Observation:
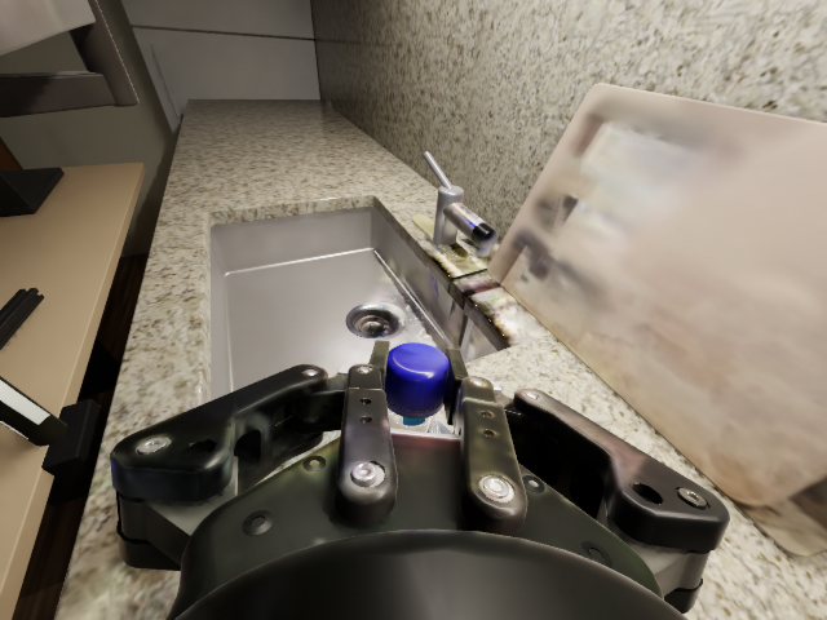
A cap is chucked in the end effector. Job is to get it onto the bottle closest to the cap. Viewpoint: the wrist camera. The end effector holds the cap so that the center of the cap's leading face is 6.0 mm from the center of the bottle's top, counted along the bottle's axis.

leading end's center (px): (413, 396)
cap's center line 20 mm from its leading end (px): (417, 362)
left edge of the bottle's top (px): (386, 402)
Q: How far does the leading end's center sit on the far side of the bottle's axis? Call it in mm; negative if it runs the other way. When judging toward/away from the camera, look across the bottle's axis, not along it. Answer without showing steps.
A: +1.8
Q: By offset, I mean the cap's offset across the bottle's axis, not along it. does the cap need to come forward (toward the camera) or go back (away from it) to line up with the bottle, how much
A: forward, 1.8 mm
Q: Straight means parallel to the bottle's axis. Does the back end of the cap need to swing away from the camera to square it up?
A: No
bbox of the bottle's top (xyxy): [385, 384, 436, 429]
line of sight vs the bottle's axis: 32 degrees
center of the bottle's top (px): (411, 405)
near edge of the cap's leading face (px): (410, 419)
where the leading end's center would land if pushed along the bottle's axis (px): (412, 402)
